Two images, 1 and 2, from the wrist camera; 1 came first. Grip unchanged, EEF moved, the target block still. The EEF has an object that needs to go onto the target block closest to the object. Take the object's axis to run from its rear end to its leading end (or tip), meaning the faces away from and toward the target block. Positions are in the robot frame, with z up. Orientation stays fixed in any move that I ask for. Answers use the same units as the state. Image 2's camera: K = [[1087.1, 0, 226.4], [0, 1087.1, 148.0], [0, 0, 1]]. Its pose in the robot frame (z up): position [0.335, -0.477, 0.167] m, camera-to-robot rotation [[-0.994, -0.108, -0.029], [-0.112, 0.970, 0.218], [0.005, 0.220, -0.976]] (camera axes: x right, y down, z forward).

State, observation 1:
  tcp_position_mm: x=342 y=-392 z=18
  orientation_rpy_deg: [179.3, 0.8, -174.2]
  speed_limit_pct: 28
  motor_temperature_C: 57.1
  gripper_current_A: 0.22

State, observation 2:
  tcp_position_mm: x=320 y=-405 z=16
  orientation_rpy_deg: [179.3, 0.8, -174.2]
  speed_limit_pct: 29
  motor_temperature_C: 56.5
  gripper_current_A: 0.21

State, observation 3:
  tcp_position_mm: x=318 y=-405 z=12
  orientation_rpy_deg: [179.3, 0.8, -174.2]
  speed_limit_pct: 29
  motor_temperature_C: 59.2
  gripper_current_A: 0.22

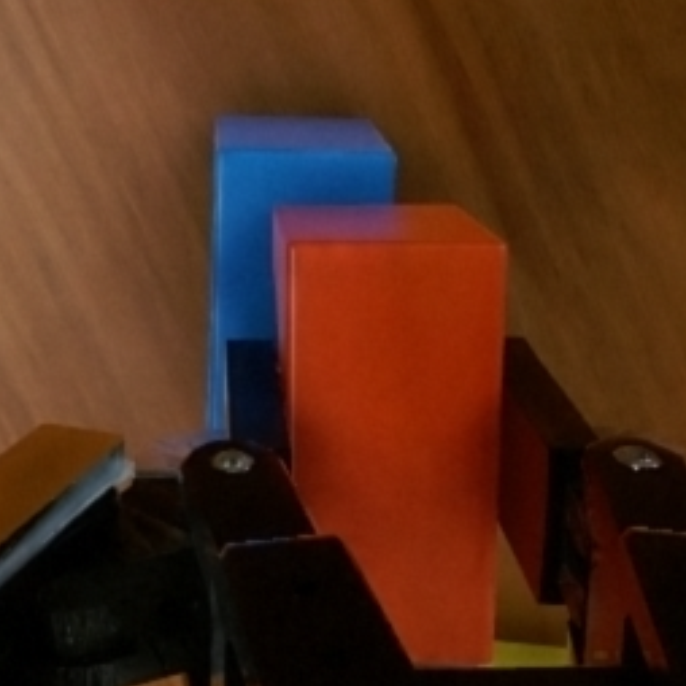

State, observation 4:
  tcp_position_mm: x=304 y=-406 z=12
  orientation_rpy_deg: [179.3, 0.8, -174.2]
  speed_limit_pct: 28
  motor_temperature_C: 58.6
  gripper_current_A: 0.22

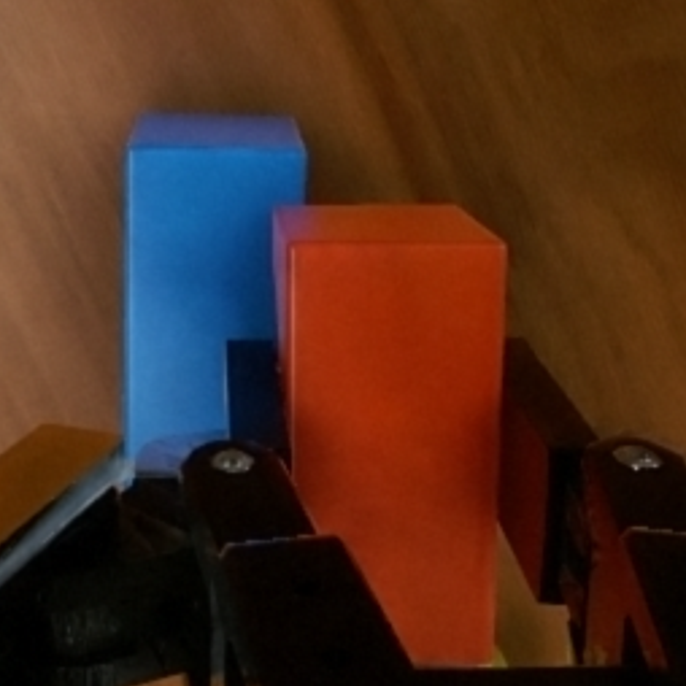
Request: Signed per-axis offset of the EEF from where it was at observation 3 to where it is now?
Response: x=-14 y=-1 z=0
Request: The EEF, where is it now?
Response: x=304 y=-406 z=12
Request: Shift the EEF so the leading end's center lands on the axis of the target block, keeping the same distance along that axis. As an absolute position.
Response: x=329 y=-412 z=12
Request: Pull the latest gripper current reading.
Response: 0.22 A
